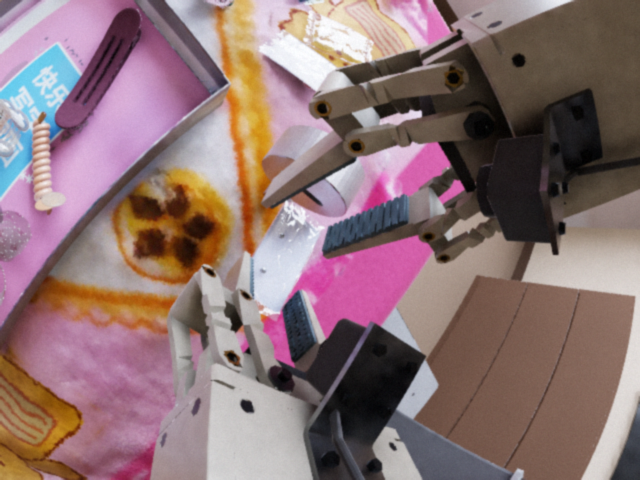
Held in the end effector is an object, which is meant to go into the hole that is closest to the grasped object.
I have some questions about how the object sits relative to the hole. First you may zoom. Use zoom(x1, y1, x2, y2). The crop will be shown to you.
zoom(190, 130, 400, 340)
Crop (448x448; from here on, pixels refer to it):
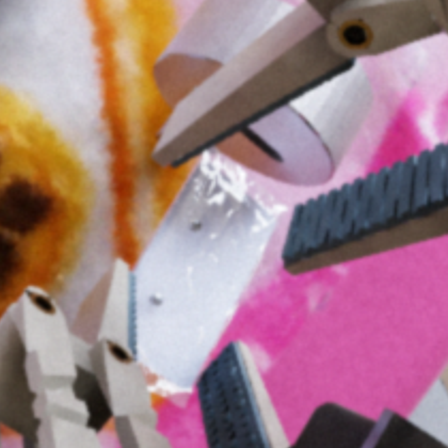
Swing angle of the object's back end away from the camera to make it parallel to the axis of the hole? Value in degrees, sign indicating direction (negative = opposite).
10
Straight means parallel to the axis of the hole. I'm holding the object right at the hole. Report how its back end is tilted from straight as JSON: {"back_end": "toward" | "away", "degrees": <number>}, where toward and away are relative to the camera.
{"back_end": "toward", "degrees": 10}
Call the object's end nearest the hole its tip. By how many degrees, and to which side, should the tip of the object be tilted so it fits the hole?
2° to the right
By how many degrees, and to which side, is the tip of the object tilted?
2° to the left
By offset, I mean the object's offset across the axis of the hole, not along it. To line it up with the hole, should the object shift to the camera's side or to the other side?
the camera's side
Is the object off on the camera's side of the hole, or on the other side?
the other side
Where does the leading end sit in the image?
[250, 175]
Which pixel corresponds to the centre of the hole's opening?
[239, 125]
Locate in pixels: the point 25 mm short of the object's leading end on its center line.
[216, 233]
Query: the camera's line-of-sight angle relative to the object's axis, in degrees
63
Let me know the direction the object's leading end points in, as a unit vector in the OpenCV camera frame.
[0.42, -0.81, 0.40]
